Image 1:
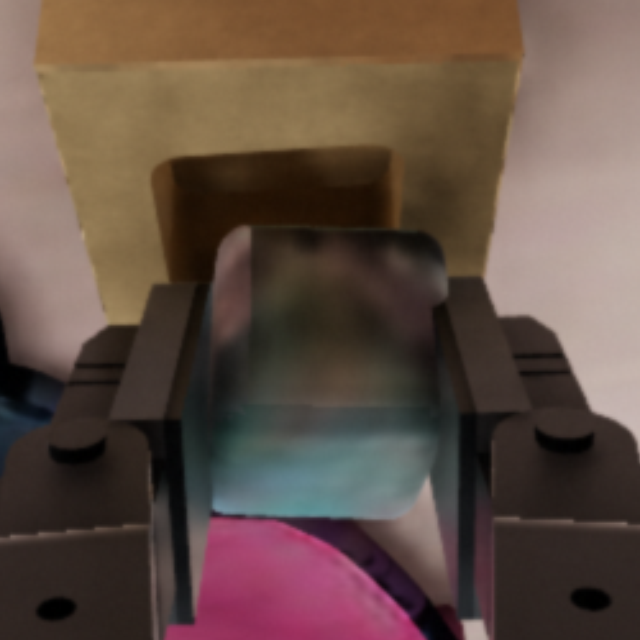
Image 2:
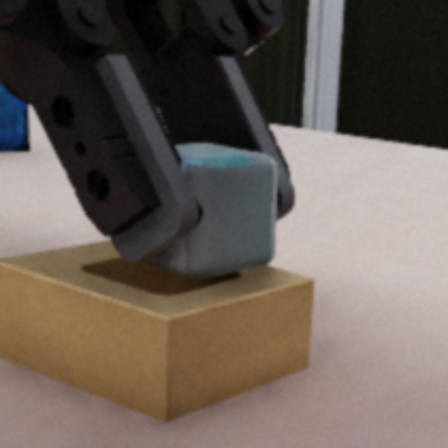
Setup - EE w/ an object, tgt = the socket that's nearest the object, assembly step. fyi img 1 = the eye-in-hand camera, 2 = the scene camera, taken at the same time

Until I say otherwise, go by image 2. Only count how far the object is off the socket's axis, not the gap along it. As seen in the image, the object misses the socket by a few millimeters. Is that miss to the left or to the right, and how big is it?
To the right, 8.8 mm
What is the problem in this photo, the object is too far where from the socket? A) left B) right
B
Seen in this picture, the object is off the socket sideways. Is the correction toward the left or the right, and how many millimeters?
Toward the left, 8.8 mm
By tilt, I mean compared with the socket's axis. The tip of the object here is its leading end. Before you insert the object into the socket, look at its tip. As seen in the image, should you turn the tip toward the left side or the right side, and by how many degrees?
The left side, 2 degrees
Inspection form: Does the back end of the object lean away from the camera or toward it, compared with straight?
The back end leans 2° away from the camera.
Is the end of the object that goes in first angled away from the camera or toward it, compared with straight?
toward
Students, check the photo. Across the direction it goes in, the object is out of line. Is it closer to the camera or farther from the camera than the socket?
Closer
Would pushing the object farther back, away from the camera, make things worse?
No
